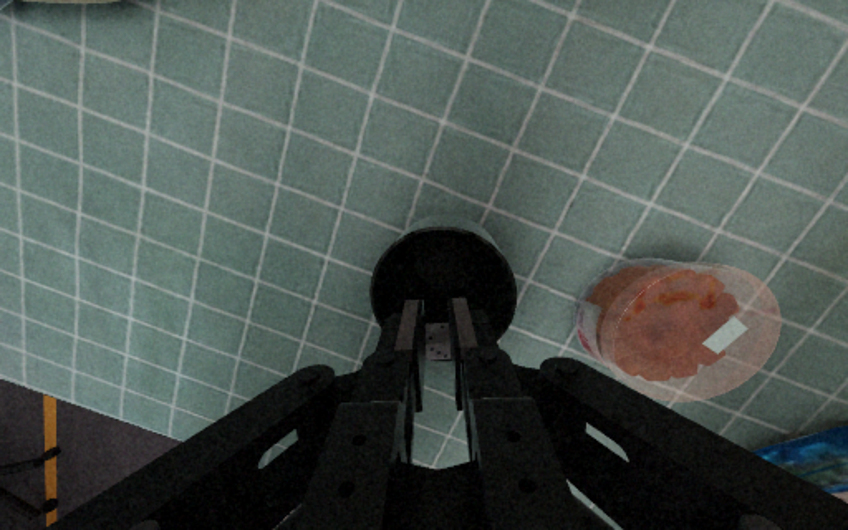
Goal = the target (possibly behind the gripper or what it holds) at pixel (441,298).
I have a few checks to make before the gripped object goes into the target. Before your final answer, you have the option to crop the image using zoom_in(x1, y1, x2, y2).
zoom_in(290, 190, 570, 470)
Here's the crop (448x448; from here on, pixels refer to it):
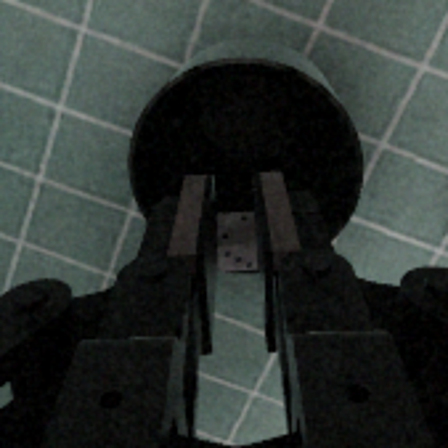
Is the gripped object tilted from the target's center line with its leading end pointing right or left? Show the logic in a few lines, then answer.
Leading end at (236, 223)
10 mm back along its center line: (238, 255)
If it were straight, that would be at (234, 243)
The difference has a component of 5.2 px right
At about 4.02 px/mm, that's 5.2 / 4.02 = 1.3 mm
Its rear end leans asin(1.3 / 10) = 7° that way, so its leading end points left
Final answer: Left
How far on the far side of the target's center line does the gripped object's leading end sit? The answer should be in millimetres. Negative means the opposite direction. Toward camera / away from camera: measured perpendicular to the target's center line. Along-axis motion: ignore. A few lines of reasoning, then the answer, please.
Leading end at (236, 223), target at (243, 172)
Gap along the axis ≈ 33.7 mm
Pushed straight in, it lands at (243, 172)
Its miss has a component of 0.6 px closer to the camera
Scale that way ≈ 2.83 px/mm
Offset = 0.6 / 2.83 = 0.2 mm
Final answer: -0.2
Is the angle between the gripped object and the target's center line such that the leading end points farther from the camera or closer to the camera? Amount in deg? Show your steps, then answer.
If it were straight, the gripped object would be seen about 29° from end-on
It's seen about 51° from end-on
Its rear end leans 51 - 29 = 22° farther from the camera, so its leading end points closer to the camera
Final answer: Closer, 22°
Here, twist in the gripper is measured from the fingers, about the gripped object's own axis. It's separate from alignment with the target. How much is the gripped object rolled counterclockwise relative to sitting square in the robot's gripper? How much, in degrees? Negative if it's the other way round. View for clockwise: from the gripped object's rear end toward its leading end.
4
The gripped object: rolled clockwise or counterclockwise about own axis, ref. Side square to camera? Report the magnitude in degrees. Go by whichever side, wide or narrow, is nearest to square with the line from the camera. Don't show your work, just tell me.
Counterclockwise, 5°
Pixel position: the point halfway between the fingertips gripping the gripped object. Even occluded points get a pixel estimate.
(235, 223)
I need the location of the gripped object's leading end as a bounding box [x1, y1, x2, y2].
[212, 207, 259, 238]
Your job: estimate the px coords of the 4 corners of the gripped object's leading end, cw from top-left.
(212, 212), (256, 207), (259, 235), (218, 238)
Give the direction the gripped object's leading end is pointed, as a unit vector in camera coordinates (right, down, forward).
[0.00, -0.64, 0.77]
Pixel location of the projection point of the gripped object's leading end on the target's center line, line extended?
(237, 224)
